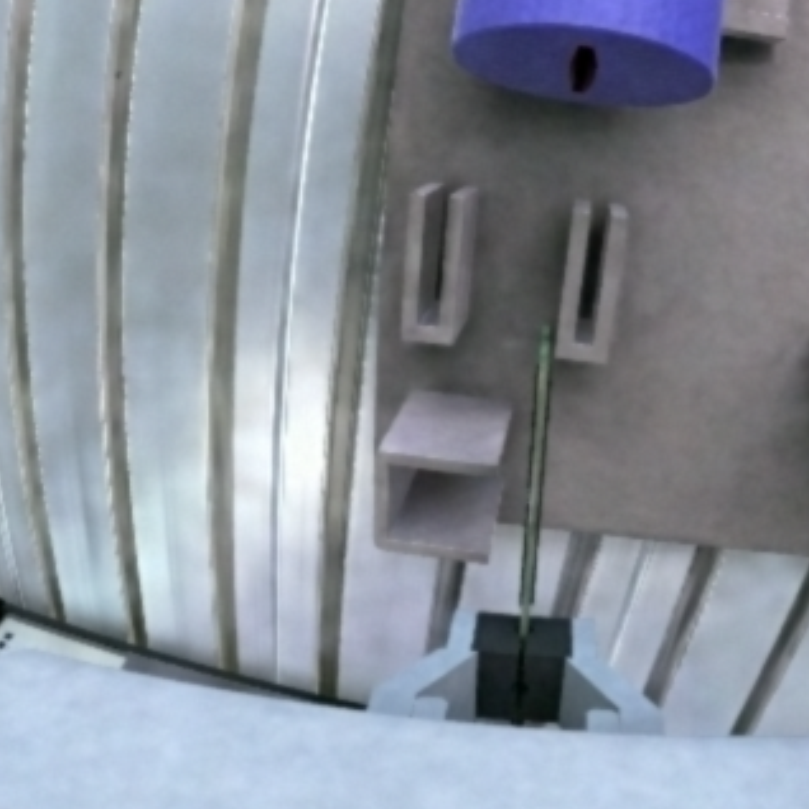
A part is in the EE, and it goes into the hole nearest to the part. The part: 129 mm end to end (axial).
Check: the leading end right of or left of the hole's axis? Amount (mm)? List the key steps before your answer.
Leading end at (545, 343), hole at (582, 71)
Gap along the axis ≈ 55.0 mm
Pushed straight in, it lands at (580, 69)
Its miss has a component of 2.2 px left
Scale that way ≈ 5.1 px/mm
Offset = 2.2 / 5.1 = 0.4 mm
Final answer: 0.4 mm left

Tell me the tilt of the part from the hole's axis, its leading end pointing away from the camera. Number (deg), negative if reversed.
-10

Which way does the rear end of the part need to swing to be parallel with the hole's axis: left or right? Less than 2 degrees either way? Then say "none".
Left
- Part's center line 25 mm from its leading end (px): (536, 461)
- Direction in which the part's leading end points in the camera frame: [0.06, -0.93, -0.36]
